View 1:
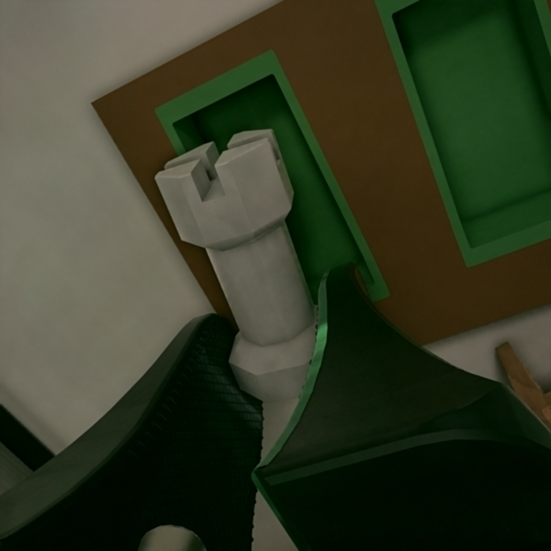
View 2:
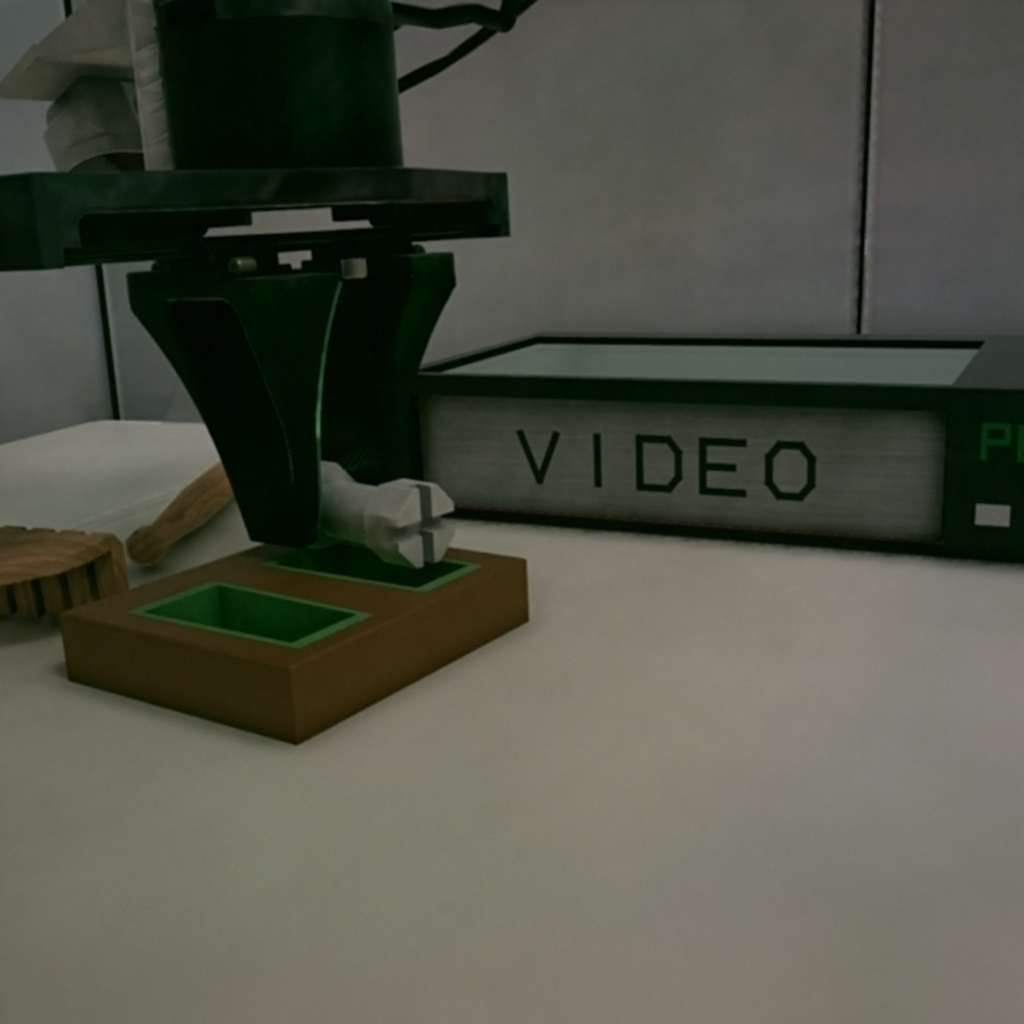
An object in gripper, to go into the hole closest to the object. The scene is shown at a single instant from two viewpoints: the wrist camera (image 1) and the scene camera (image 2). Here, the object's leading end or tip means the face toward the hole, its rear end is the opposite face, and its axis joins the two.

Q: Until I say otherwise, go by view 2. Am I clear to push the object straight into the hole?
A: Not yet. Roll the object 7.2 degrees counterclockwise, as seen from its rear end. Move the object 0.6 mm right and 7.5 mm toward the camera. Then slide it straight in.
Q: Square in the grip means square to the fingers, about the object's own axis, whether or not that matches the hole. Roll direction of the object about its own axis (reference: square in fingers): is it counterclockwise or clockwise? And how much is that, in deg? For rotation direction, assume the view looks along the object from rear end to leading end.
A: clockwise, 6.5 degrees
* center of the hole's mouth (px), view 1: [276, 209]
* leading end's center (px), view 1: [264, 243]
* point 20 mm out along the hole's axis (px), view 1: [266, 252]
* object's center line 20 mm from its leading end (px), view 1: [252, 290]
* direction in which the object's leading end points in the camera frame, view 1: [0.09, -0.45, 0.89]
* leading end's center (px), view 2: [368, 555]
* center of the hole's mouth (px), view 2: [371, 564]
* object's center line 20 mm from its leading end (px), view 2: [363, 480]
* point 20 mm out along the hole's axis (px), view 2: [366, 488]
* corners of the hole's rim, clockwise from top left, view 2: [274, 564], [334, 542], [471, 564], [414, 589]
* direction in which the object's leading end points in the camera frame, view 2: [0.04, 0.97, 0.25]
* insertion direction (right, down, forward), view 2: [0.04, 0.97, 0.24]
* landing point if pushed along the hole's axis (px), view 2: [368, 556]
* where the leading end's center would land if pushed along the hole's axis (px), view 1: [264, 242]
